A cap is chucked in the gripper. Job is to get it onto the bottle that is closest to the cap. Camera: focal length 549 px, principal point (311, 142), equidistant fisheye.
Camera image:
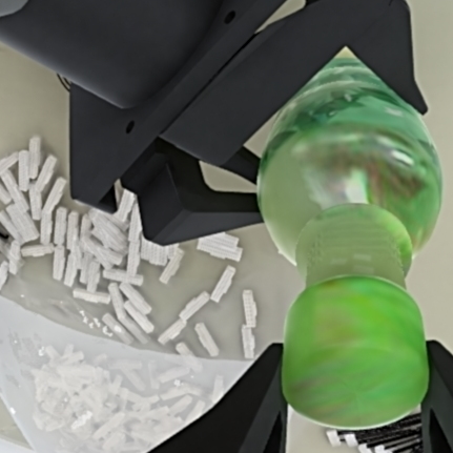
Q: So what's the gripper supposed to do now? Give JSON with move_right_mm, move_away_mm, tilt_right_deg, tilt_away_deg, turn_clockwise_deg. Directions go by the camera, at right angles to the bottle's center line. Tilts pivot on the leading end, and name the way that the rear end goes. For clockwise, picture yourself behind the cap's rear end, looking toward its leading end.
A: {"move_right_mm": 0.6, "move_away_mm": 0.2, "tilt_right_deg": 0, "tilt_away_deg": -8, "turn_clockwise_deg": 0}
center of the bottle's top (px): (355, 295)
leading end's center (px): (353, 323)
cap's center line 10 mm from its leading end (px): (354, 358)
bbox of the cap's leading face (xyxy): [285, 273, 421, 365]
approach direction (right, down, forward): [0.05, -0.34, 0.94]
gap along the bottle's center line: 11 mm
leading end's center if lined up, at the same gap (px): (356, 324)
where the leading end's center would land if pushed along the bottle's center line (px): (353, 294)
